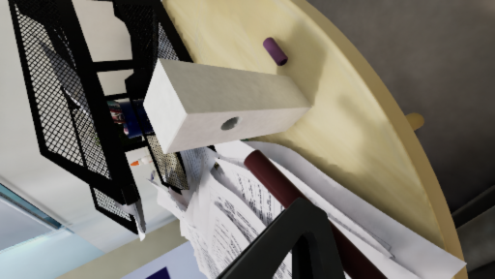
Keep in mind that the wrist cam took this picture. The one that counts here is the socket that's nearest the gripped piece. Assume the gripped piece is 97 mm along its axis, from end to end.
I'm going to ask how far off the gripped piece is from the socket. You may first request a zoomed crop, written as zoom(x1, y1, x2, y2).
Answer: zoom(160, 90, 330, 260)
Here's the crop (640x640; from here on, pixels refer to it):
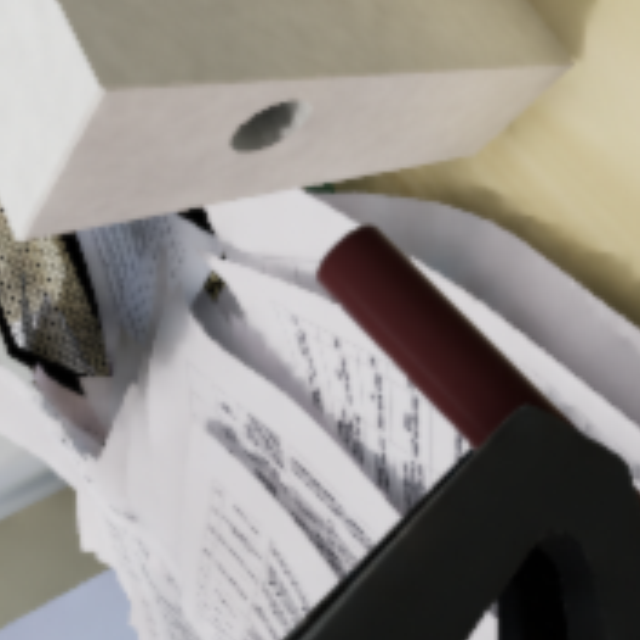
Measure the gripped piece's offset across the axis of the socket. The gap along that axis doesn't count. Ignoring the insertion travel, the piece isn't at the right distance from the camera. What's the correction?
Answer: Move it farther from the camera.
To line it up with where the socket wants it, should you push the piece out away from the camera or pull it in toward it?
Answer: Push out
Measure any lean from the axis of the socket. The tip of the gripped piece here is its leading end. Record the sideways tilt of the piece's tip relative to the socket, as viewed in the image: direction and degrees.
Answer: Left, 14°
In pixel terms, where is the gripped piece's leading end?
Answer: [339, 246]
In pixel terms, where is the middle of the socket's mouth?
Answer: [271, 126]
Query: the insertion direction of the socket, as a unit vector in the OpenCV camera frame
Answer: [-0.48, -0.81, 0.32]
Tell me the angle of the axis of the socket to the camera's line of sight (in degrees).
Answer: 66
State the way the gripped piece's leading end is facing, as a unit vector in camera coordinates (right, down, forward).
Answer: [-0.68, -0.68, 0.27]
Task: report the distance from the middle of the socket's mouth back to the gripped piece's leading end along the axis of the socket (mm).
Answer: 24.1
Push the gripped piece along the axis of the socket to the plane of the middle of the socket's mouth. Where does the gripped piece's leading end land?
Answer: [261, 110]
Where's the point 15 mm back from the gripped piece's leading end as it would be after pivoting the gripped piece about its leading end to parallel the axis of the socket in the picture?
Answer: [394, 341]
